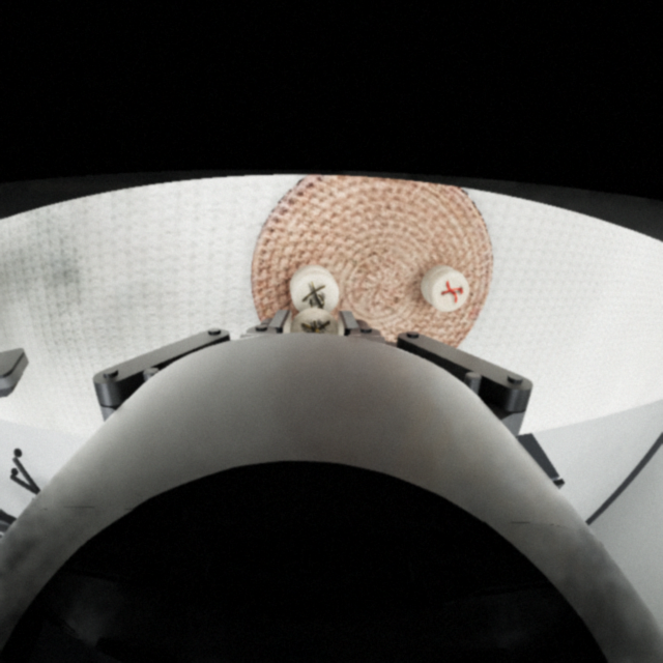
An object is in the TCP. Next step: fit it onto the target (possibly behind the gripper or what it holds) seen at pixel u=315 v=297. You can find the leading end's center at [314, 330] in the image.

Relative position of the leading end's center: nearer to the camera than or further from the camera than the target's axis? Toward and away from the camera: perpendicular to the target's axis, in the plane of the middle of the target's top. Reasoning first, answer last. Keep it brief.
Leading end at [314, 330], target at [315, 297]
Gap along the axis ≈ 8.4 mm
Pushed straight on, it lands at [313, 323]
Its miss has a component of 25.3 px further from the camera
Scale that way ≈ 1.61 px/mm
Offset = 25.3 / 1.61 = 15.7 mm
Answer: further

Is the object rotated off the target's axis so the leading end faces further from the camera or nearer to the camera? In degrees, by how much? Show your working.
If it were straight, the object would be seen about 30° from end-on
It's seen about 16° from end-on
Its rear end leans 30 - 16 = 14° nearer to the camera, so its leading end points further from the camera
Answer: 14° further
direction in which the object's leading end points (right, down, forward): [-0.04, -0.29, 0.96]
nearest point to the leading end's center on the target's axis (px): [316, 304]
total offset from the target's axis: 15.9 mm
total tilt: 14°
